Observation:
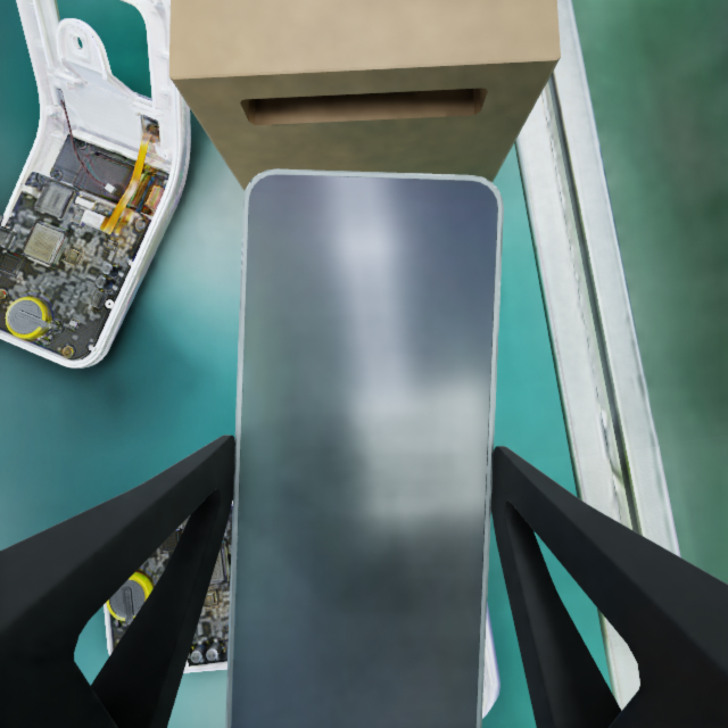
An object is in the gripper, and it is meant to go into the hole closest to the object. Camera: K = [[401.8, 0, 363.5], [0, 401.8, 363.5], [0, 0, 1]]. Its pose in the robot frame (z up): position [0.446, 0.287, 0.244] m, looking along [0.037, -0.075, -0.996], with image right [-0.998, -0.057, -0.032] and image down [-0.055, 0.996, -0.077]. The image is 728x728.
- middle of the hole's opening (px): [363, 107]
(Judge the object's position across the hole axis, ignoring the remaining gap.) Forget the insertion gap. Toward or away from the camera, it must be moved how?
Away from the camera
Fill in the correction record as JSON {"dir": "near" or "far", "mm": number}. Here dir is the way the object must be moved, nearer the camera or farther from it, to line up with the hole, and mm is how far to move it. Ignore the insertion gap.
{"dir": "far", "mm": 8.3}
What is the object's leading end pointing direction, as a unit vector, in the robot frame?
[0.02, -1.00, 0.09]
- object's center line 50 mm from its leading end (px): [367, 352]
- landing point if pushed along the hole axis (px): [371, 87]
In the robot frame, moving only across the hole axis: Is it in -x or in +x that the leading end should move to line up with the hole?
+x
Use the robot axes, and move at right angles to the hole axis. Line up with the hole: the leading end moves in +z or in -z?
-z
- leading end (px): [374, 178]
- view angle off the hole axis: 53 degrees
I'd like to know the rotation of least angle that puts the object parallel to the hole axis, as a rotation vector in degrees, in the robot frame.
[5, 0, 4]
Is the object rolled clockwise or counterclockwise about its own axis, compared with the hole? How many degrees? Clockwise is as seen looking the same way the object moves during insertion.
clockwise, 1 degree
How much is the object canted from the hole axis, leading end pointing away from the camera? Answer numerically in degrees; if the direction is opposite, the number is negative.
-5
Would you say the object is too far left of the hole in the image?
No
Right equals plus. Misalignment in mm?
2.6 mm
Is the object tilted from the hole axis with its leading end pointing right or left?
right
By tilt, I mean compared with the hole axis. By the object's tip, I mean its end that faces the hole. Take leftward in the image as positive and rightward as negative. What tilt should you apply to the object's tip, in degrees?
4°
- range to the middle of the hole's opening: 14.9 cm
